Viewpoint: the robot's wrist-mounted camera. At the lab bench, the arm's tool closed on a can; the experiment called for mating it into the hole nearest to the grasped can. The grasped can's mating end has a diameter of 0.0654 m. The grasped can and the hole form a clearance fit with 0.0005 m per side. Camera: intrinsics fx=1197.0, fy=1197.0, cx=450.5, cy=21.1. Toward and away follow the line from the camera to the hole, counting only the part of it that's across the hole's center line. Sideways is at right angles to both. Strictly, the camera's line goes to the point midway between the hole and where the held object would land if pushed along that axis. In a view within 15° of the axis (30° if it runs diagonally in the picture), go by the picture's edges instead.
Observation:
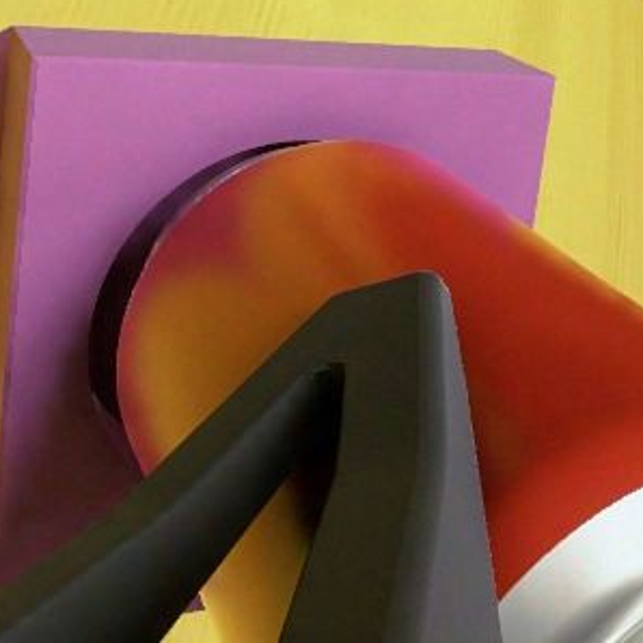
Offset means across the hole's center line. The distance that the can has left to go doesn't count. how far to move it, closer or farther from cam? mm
farther, 5.0 mm

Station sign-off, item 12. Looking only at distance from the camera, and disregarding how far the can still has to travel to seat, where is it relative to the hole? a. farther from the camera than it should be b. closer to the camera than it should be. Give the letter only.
b

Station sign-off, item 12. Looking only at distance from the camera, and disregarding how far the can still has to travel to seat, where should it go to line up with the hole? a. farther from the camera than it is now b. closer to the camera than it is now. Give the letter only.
a

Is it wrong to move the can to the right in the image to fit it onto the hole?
Yes

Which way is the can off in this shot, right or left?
It's off to the right.
